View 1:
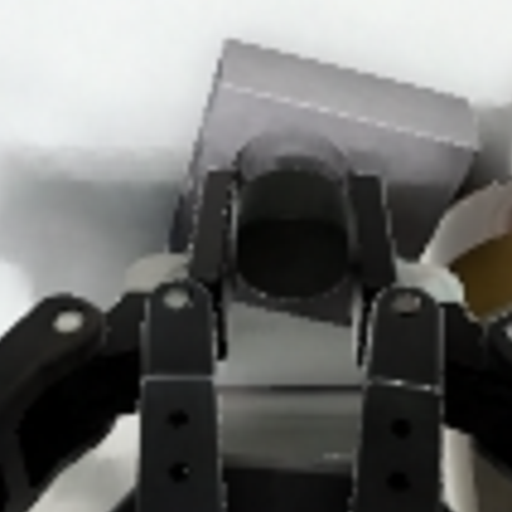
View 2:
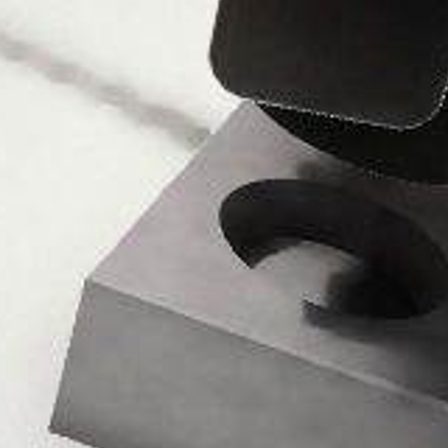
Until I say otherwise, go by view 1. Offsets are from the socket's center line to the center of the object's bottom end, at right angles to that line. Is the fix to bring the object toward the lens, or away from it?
Away from the lens, 2.2 mm.
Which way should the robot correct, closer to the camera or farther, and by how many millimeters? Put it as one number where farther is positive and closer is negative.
+2.2 mm
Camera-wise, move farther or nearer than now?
Farther
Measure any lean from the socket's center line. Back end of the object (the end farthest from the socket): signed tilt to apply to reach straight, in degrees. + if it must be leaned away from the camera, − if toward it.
-2°
